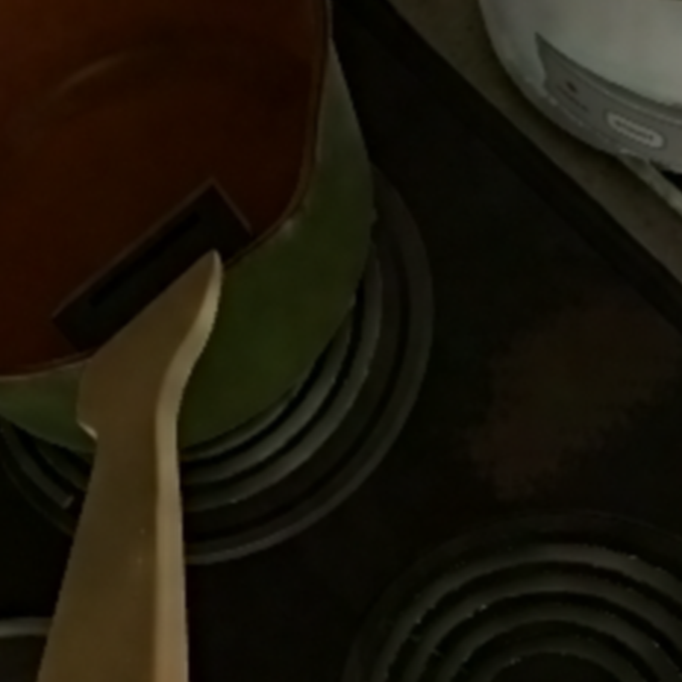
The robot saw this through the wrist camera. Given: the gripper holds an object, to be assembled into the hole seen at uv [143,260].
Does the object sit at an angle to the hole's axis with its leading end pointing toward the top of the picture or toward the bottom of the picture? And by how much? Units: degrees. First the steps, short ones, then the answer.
Leading end at (152, 305)
50 mm back along its center line: (146, 347)
If it were straight, that would be at (143, 344)
The difference has a component of 3.5 px toward the bottom of the picture
At about 3.46 px/mm, that's 3.5 / 3.46 = 1.0 mm
Its tail end leans asin(1.0 / 50) = 1° that way, so its leading end points toward the top of the picture
Final answer: 1 deg up
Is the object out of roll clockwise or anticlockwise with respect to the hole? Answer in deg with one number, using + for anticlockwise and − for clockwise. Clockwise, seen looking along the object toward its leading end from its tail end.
+3
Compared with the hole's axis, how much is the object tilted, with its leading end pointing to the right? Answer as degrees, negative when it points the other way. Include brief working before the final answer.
Leading end at (152, 305)
50 mm back along its center line: (146, 347)
If it were straight, that would be at (143, 344)
The difference has a component of 3.5 px to the right
At about 3.52 px/mm, that's 3.5 / 3.52 = 1.0 mm
Its tail end leans asin(1.0 / 50) = 1° that way, so its leading end points to the left
Final answer: -1
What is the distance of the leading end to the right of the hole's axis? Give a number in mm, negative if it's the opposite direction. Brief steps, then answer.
Leading end at (152, 305), hole at (143, 260)
Gap along the axis ≈ 88.3 mm
Pushed straight in, it lands at (163, 257)
Its miss has a component of 20.3 px to the right
Scale that way ≈ 2.46 px/mm
Offset = 20.3 / 2.46 = 8.3 mm
Final answer: +8.3
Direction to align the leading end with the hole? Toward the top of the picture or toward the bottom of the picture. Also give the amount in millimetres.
1.6 mm down
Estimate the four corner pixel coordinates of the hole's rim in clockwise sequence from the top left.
(87, 299), (194, 211), (201, 219), (94, 308)
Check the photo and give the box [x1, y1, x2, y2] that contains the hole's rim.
[87, 211, 201, 308]
